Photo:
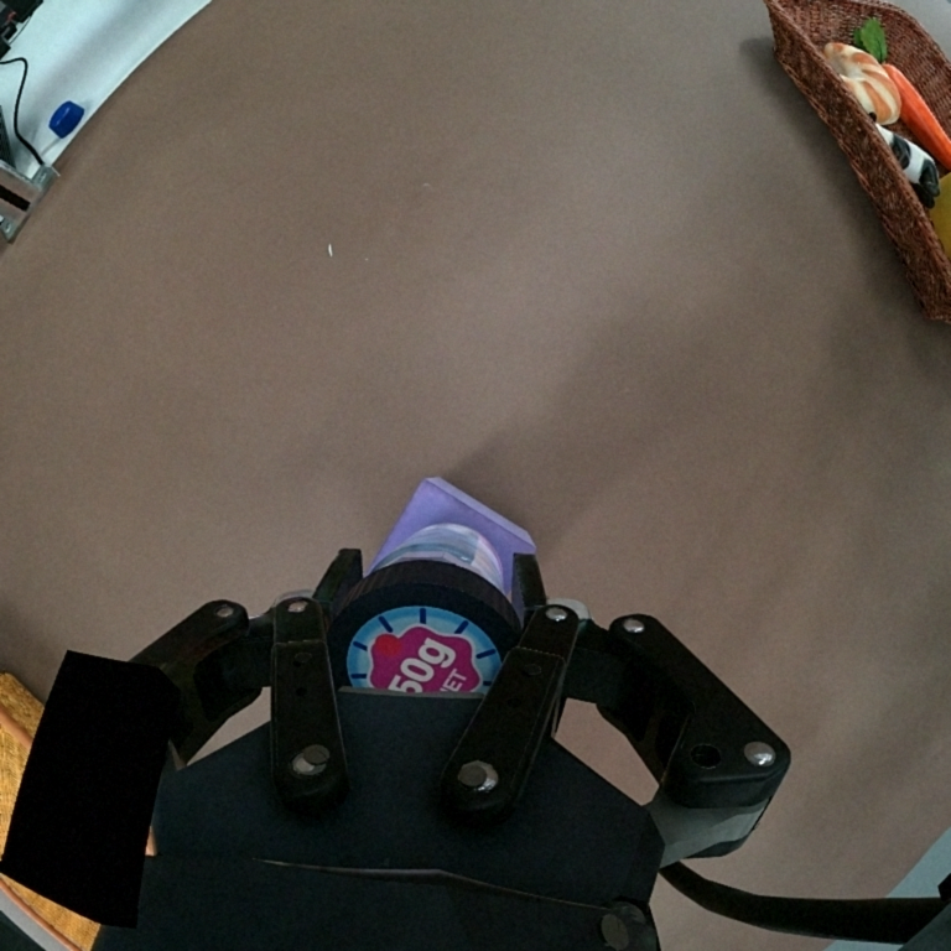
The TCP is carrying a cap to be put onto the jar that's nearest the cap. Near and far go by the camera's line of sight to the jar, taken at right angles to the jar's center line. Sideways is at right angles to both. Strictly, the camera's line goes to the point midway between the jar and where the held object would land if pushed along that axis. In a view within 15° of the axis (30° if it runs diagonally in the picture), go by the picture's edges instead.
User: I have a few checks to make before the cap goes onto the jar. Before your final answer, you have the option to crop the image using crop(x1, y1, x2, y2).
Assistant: crop(300, 540, 630, 870)
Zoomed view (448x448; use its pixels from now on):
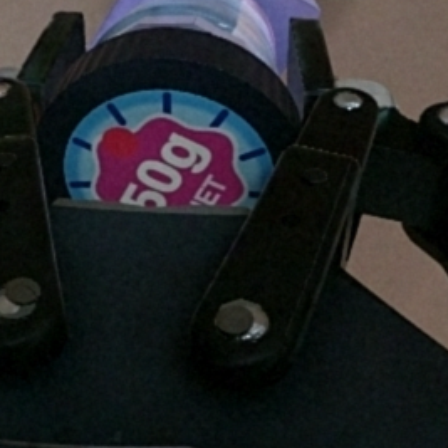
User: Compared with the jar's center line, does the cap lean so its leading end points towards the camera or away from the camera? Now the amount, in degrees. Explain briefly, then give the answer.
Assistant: If it were straight, the cap would be seen about 22° from end-on
It's seen about 34° from end-on
Its tail end leans 34 - 22 = 12° away from the camera, so its leading end points towards the camera
So: towards, 12°
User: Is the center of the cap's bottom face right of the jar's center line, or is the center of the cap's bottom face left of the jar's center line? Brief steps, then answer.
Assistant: Leading end at [174, 142], jar at [170, 122]
Gap along the axis ≈ 11.2 mm
Pushed straight on, it lands at [180, 125]
Its miss has a component of 10.7 px right
Scale that way ≈ 4.6 px/mm
Offset = 10.7 / 4.6 = 2.3 mm
So: right
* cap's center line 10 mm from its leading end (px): [169, 170]
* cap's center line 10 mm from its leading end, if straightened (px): [167, 160]
